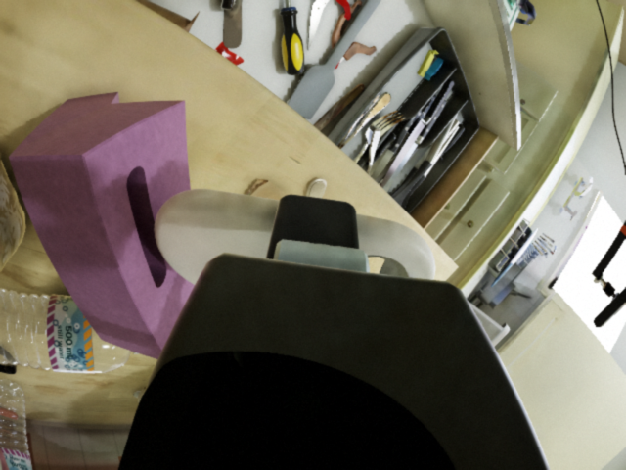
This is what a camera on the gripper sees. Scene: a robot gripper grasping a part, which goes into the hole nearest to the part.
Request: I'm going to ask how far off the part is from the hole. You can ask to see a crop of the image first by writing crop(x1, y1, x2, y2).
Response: crop(80, 140, 280, 340)
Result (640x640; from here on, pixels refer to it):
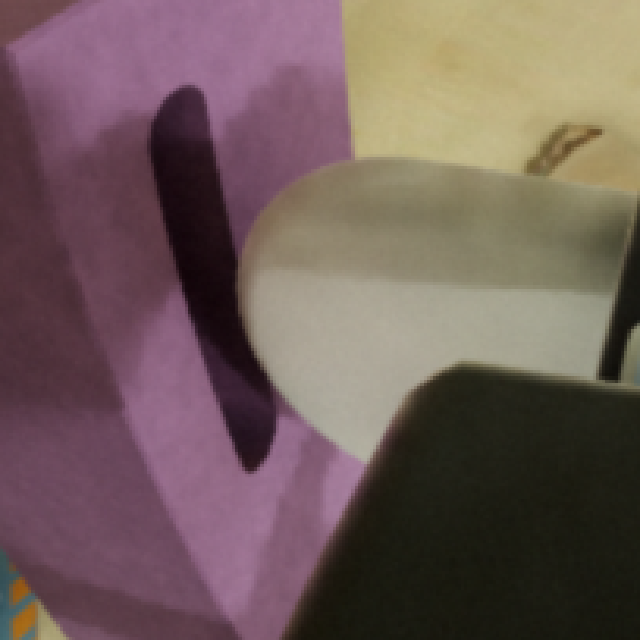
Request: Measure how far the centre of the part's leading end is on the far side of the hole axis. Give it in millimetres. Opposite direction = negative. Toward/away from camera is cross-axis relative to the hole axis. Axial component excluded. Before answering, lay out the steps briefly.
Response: Leading end at [250, 313], hole at [218, 302]
Gap along the axis ≈ 1.7 mm
Pushed straight in, it lands at [238, 311]
Its miss has a component of 21.3 px away from the camera
Scale that way ≈ 4.1 px/mm
Offset = 21.3 / 4.1 = 5.2 mm
=> 5.2
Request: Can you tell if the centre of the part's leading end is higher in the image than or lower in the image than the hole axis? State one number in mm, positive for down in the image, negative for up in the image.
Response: 0.6
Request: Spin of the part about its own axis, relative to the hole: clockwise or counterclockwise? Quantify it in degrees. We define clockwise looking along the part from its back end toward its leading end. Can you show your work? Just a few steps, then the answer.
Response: Across its leading end, its midline runs from [236, 333] to [263, 293]
Matched to the hole, that would run from [235, 330] to [263, 296]
So it's rolled about 6° counterclockwise
=> counterclockwise, 6°
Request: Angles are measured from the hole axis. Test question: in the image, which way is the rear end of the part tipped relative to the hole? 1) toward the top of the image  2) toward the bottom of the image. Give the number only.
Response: 2
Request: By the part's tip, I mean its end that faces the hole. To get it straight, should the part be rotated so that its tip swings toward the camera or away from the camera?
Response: Toward the camera
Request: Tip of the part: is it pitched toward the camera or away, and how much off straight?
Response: Away, 2°
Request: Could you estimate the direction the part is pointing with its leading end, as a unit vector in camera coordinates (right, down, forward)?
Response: [-0.98, -0.18, 0.00]
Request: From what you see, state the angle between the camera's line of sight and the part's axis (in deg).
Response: 59°
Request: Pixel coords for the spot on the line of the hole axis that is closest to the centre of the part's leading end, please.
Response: [230, 304]
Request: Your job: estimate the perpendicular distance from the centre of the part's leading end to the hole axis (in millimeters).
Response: 5.2 mm
